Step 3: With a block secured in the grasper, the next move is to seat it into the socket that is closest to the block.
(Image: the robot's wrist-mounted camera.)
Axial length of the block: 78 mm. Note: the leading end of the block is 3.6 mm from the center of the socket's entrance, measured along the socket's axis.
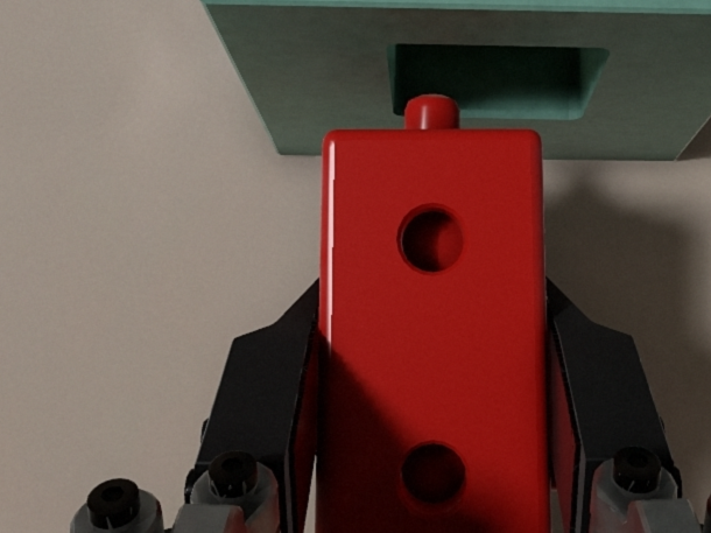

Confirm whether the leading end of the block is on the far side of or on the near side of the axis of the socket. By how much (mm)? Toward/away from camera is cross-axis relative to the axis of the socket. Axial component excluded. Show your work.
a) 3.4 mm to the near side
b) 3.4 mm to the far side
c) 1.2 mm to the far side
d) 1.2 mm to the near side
Leading end at (432, 96), socket at (492, 85)
Gap along the axis ≈ 3.6 mm
Pushed straight in, it lands at (432, 77)
Its miss has a component of 6.7 px to the near side
Scale that way ≈ 1.98 px/mm
Offset = 6.7 / 1.98 = 3.4 mm
Answer: a

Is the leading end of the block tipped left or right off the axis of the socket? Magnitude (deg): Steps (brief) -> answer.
Leading end at (432, 96)
50 mm back along its center line: (432, 392)
If it were straight, that would be at (425, 393)
The difference has a component of 6.1 px right
At about 6.15 px/mm, that's 6.1 / 6.15 = 1.0 mm
Its tail end leans asin(1.0 / 50) = 1° that way, so its leading end points left
Answer: Left, 1°

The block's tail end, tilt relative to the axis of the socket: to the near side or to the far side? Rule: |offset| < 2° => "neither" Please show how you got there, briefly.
If it were straight, the block would be seen about 70° from end-on
It's seen about 79° from end-on
Its tail end leans 79 - 70 = 9° to the far side, so its leading end points to the near side
Answer: Far side

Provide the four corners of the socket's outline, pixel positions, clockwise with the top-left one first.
(385, 43), (612, 47), (580, 120), (393, 116)

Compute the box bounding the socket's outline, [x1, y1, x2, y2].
[385, 43, 612, 120]

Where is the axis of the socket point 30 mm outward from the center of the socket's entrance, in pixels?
(492, 250)

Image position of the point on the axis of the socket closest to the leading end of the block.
(492, 103)
